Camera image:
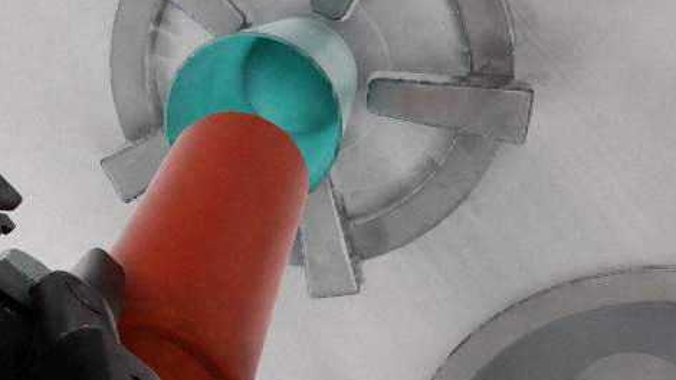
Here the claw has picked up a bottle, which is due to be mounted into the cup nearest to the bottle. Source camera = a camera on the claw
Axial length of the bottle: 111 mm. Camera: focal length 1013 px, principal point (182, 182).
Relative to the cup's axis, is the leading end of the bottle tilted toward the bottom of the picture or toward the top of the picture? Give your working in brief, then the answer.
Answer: Leading end at (237, 177)
50 mm back along its center line: (189, 289)
If it were straight, that would be at (175, 247)
The difference has a component of 41.9 px toward the bottom of the picture
At about 4.75 px/mm, that's 41.9 / 4.75 = 8.8 mm
Its rear end leans asin(8.8 / 50) = 10° that way, so its leading end points toward the top of the picture
Final answer: up

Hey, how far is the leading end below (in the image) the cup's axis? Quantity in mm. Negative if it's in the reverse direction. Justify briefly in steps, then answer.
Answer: Leading end at (237, 177), cup at (250, 124)
Gap along the axis ≈ 22.2 mm
Pushed straight in, it lands at (258, 153)
Its miss has a component of 29.1 px toward the bottom of the picture
Scale that way ≈ 3.74 px/mm
Offset = 29.1 / 3.74 = 7.8 mm
Final answer: 7.8

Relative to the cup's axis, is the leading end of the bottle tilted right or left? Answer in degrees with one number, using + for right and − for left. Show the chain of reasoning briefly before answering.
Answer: Leading end at (237, 177)
50 mm back along its center line: (189, 289)
If it were straight, that would be at (175, 247)
The difference has a component of 13.1 px right
At about 4.9 px/mm, that's 13.1 / 4.9 = 2.7 mm
Its rear end leans asin(2.7 / 50) = 3° that way, so its leading end points left
Final answer: -3

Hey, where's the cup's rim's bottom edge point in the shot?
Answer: (248, 208)

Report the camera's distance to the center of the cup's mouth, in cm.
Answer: 26.3 cm
